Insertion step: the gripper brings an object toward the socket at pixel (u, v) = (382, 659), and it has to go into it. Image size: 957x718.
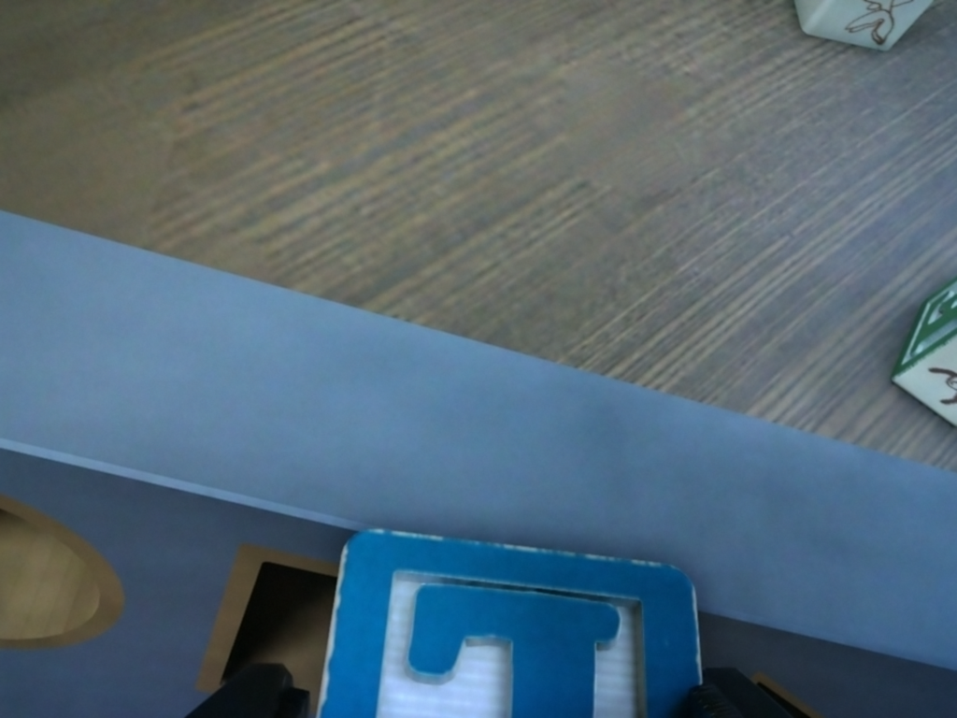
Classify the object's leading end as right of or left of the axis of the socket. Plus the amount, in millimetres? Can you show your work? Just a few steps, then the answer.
Leading end at (496, 619), socket at (382, 659)
Gap along the axis ≈ 2.2 mm
Pushed straight in, it lands at (498, 598)
Its miss has a component of 107.9 px right
Scale that way ≈ 9.64 px/mm
Offset = 107.9 / 9.64 = 11.2 mm
Answer: 11.2 mm right

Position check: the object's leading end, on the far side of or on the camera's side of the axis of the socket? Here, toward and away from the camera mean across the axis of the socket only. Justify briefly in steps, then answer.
Leading end at (496, 619), socket at (382, 659)
Gap along the axis ≈ 2.2 mm
Pushed straight in, it lands at (498, 598)
Its miss has a component of 72.6 px towards the camera
Scale that way ≈ 4.45 px/mm
Offset = 72.6 / 4.45 = 16.3 mm
Answer: camera's side

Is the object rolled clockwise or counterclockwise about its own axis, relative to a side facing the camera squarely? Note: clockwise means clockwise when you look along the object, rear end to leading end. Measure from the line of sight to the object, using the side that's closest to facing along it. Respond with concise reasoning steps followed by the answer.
Across its leading end, its midline runs from (343, 601) to (647, 636)
Square to the camera, that would run from (343, 610) to (651, 628)
So it's rolled about 7° clockwise
Answer: clockwise

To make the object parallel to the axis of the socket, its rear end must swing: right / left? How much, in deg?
1 deg left

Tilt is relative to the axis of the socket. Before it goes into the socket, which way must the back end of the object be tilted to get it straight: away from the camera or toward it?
The back end must be tilted 2° toward the camera.

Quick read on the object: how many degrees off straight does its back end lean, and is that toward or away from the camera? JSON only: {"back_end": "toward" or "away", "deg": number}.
{"back_end": "away", "deg": 2}

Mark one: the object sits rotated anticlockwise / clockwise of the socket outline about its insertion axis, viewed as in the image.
anticlockwise
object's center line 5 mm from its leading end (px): (494, 668)
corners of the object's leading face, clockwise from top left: (350, 523), (691, 564), (611, 694), (337, 663)
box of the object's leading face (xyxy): [337, 523, 691, 694]
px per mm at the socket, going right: 9.1
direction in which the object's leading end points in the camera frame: [0.06, -0.77, 0.63]
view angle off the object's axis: 64 deg
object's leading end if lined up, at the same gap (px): (380, 679)
